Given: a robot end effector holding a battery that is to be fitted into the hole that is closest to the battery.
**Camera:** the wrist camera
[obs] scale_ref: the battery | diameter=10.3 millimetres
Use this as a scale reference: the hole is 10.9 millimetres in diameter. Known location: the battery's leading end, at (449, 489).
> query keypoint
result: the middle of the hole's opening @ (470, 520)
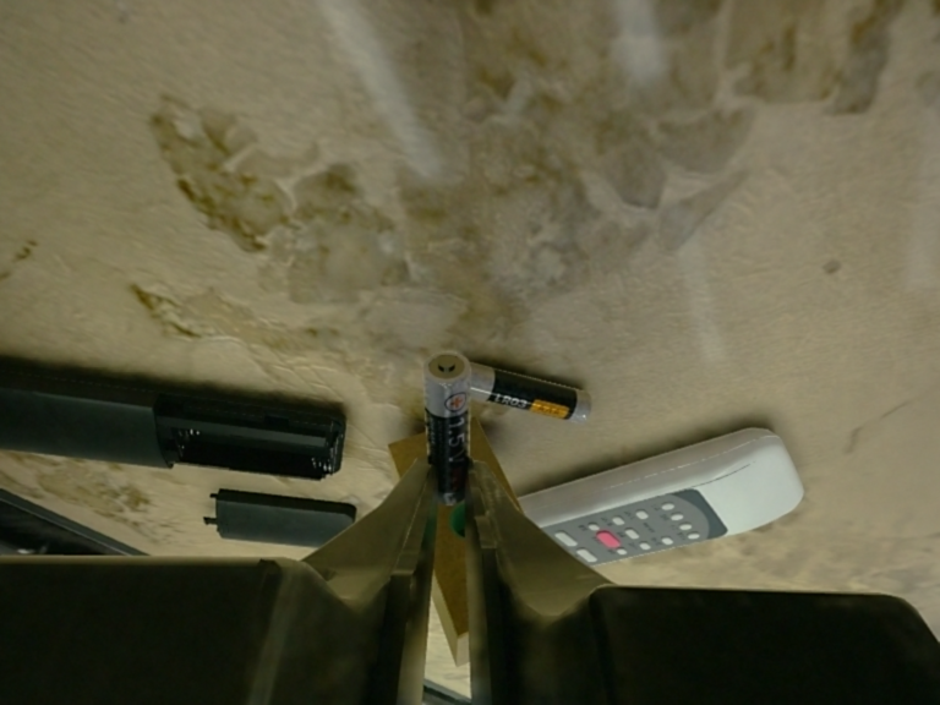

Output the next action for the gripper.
Tilt the battery's back end 8° closer to the camera, pivoting on its leading end. Shift the battery 6.0 mm right and 2.4 mm farther from the camera. Then slide it straight in.
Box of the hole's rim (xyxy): [451, 503, 488, 538]
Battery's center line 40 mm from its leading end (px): (446, 376)
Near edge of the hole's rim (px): (469, 538)
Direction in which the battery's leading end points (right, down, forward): [-0.01, 0.76, 0.65]

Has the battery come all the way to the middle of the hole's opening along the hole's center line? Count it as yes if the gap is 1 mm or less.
No
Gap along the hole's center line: 23.0 mm
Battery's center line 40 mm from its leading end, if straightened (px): (449, 395)
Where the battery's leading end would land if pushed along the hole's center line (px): (449, 527)
